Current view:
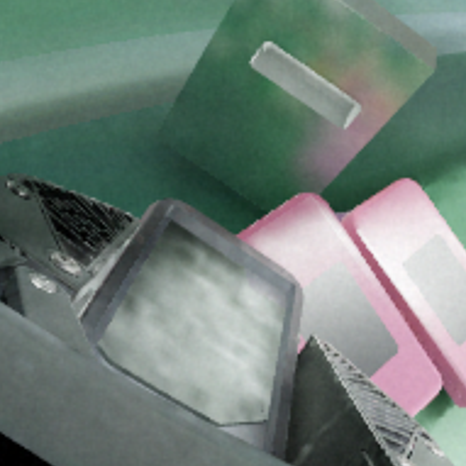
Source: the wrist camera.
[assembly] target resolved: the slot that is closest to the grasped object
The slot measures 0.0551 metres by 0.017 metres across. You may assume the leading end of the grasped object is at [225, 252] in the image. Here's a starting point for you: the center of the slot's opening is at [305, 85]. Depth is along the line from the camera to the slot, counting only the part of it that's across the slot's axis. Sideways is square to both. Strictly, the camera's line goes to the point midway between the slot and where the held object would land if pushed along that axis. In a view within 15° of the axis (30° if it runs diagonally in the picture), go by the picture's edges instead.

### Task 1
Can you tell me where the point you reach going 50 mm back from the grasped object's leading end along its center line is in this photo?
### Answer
[186, 356]

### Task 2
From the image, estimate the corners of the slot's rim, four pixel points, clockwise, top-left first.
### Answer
[265, 38], [363, 107], [343, 130], [248, 64]

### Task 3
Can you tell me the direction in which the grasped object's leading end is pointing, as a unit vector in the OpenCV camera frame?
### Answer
[0.06, -0.44, 0.90]

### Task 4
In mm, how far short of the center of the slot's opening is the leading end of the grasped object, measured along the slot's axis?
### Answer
114.1 mm

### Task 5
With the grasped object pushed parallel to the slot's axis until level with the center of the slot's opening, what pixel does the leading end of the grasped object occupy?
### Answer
[311, 84]

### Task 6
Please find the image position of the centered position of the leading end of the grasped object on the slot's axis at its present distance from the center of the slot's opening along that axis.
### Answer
[217, 252]

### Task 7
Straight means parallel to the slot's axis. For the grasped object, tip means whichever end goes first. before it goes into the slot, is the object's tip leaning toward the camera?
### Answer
no

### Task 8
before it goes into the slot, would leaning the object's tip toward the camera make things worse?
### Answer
no

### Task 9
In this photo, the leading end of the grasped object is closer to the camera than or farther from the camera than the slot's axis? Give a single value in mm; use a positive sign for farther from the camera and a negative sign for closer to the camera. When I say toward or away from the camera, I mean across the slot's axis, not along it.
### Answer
-2.0

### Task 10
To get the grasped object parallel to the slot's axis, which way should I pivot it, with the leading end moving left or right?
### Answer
Right
